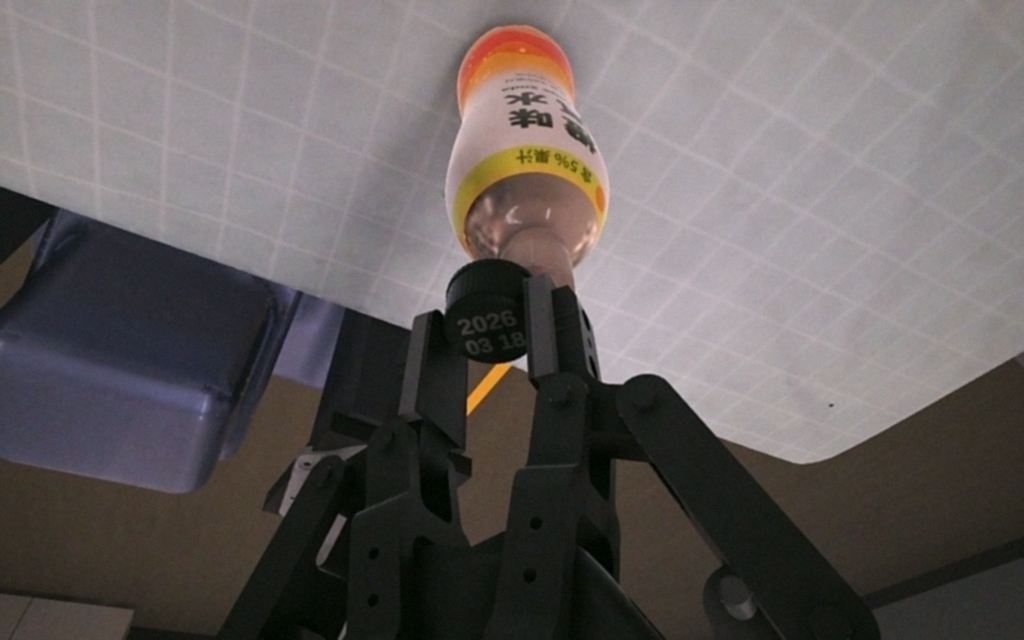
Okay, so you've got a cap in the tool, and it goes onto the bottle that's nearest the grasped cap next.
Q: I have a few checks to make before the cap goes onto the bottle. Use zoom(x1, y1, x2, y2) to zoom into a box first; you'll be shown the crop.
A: zoom(340, 110, 620, 390)
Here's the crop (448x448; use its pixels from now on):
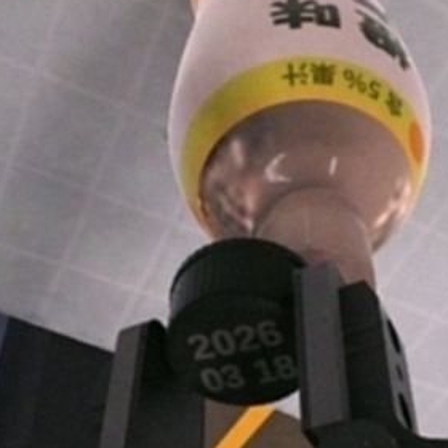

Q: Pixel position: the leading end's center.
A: (247, 300)

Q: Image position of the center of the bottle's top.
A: (316, 295)

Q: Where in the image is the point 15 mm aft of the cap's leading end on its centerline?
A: (242, 350)

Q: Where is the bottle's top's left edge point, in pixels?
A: (255, 299)

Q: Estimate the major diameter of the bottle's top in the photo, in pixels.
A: 119 px

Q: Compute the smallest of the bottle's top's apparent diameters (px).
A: 90 px

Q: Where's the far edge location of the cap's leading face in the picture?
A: (252, 357)

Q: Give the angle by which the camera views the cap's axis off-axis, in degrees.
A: 39°

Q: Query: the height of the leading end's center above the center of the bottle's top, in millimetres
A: 5.7 mm

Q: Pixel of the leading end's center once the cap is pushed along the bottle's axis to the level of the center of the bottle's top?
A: (247, 281)

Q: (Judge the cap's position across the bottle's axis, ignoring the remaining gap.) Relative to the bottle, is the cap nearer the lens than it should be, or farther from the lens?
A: Nearer

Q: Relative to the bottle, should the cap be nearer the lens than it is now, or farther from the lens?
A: Farther

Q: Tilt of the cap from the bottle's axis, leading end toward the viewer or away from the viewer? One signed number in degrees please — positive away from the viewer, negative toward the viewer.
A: 4

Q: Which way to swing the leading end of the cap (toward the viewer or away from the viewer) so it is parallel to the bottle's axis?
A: toward

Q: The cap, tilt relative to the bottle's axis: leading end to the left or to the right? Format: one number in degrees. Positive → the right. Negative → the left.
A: 4

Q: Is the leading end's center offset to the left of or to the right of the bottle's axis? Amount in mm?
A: left, 14.0 mm

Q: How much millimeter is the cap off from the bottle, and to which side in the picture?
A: 14.0 mm to the left
